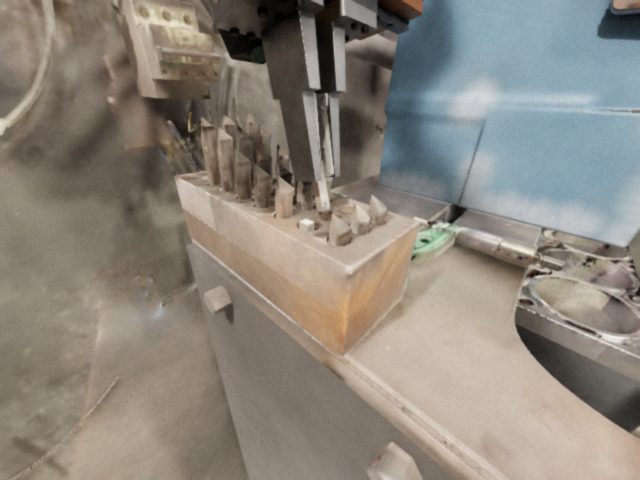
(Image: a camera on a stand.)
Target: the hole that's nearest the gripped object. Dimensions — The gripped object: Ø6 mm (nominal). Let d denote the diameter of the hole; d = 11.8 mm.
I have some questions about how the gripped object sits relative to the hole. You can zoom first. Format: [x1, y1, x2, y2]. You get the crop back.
[290, 160, 390, 260]
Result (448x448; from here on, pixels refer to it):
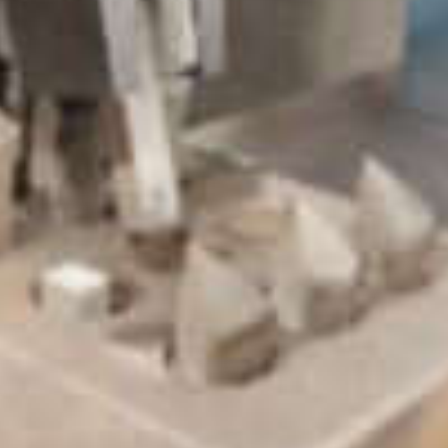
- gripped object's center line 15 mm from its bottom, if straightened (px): (159, 108)
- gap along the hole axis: 4 mm

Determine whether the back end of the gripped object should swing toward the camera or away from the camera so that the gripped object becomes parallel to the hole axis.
toward
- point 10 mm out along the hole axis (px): (181, 177)
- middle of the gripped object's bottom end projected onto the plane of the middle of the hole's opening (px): (153, 252)
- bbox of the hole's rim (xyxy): [131, 234, 224, 272]
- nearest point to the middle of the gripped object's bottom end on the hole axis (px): (179, 226)

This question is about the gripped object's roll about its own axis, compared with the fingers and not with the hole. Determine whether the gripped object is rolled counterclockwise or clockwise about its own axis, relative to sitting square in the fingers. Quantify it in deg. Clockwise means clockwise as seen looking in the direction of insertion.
Can't tell exactly from this view: somewhere between 39° clockwise and 5° counterclockwise. A closer look or another angle would help.

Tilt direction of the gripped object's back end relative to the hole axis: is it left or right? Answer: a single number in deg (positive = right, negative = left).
-12

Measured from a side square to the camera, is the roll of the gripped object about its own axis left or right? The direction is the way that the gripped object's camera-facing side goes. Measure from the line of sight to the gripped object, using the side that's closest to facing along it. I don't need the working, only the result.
right
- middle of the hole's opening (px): (178, 252)
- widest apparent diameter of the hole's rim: 93 px
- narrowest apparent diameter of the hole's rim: 38 px
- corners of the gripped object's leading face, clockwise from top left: (122, 230), (160, 219), (187, 221), (148, 233)
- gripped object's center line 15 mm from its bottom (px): (133, 105)

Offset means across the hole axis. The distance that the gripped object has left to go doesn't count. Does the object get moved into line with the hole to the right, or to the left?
right

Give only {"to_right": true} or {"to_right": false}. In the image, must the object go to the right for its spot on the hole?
{"to_right": true}
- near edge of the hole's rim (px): (177, 272)
